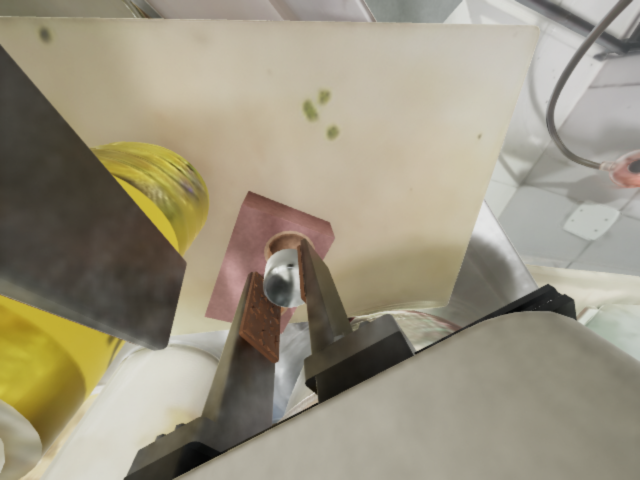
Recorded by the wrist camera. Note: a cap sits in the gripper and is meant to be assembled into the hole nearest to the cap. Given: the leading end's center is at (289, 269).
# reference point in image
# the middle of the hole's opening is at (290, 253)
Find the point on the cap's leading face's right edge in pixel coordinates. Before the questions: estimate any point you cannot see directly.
(313, 269)
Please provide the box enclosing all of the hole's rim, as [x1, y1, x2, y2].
[267, 233, 312, 271]
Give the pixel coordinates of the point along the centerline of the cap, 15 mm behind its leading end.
(289, 283)
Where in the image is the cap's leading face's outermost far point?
(289, 288)
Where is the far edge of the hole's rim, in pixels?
(289, 271)
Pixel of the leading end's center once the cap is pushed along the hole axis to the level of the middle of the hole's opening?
(289, 256)
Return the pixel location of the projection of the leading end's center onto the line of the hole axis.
(289, 266)
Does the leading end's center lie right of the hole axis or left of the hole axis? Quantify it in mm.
0.2 mm left
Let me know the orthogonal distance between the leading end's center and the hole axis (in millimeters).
2.2
